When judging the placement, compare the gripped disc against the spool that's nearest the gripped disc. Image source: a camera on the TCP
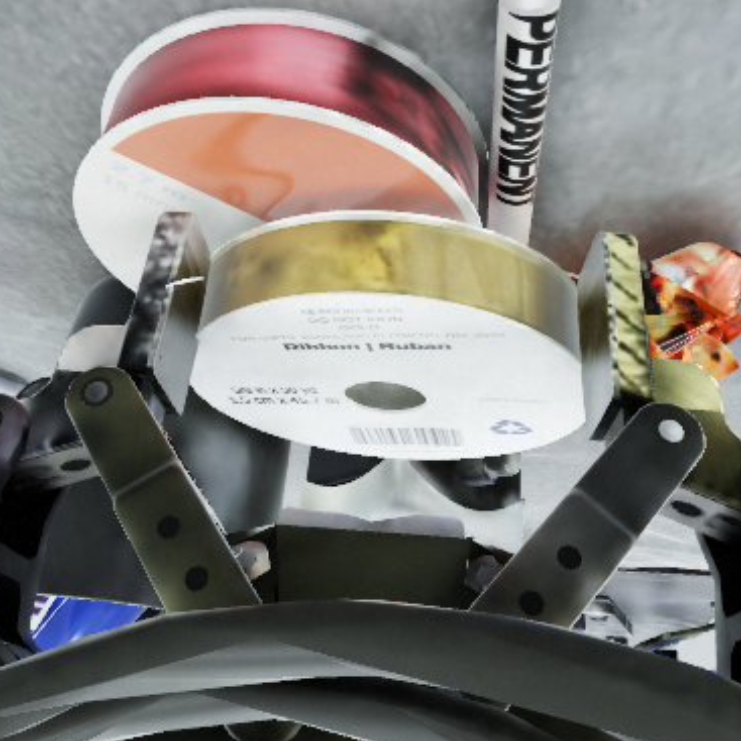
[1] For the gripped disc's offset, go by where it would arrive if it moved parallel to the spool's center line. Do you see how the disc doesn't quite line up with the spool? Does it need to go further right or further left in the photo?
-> It needs to go further left.

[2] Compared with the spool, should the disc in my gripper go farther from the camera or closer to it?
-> It should go closer to the camera.

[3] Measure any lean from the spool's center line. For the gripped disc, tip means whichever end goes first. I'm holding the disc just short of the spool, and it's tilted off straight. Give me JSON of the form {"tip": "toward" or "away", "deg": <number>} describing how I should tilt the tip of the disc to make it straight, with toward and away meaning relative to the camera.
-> {"tip": "away", "deg": 2}

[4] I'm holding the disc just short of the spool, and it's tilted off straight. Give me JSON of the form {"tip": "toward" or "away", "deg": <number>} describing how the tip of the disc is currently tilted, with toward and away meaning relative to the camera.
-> {"tip": "toward", "deg": 2}
